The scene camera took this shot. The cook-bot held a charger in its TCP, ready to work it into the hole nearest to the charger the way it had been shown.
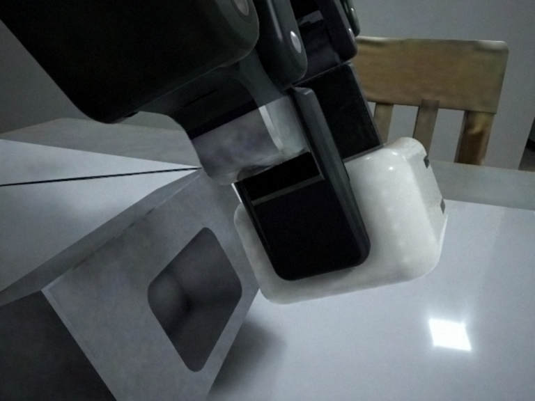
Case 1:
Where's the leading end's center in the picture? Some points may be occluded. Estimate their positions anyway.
[275, 237]

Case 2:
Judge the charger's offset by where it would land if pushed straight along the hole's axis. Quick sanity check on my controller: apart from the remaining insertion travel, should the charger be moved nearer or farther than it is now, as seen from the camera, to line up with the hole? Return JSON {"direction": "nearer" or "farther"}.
{"direction": "farther"}

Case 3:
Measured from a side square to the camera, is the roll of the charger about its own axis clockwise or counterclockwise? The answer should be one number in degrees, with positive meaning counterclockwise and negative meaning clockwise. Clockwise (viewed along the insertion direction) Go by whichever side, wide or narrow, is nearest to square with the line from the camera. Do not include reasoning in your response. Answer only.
10

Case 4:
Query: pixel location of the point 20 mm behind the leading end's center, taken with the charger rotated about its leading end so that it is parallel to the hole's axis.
[338, 214]

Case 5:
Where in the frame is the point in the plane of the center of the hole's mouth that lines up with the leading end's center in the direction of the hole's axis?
[189, 267]

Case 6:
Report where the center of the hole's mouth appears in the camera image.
[202, 291]

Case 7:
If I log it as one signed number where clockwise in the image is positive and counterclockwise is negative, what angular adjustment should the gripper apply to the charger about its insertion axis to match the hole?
-11°

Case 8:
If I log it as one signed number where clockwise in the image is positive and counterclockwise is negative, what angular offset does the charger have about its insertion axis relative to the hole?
11°

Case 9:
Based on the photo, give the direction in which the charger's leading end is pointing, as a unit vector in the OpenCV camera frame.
[-0.82, 0.29, 0.49]

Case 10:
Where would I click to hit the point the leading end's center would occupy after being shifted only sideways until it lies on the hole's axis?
[288, 263]

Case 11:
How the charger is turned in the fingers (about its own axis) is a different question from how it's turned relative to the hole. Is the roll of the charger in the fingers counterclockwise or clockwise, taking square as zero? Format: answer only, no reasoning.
Clockwise

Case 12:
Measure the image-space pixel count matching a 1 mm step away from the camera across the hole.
1.8

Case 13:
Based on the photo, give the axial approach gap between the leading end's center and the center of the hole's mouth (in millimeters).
32.2

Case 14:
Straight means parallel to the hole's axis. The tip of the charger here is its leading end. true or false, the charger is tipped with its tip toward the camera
false

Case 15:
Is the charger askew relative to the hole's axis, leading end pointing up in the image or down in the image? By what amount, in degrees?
3 degrees up

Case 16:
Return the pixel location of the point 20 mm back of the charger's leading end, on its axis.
[336, 219]
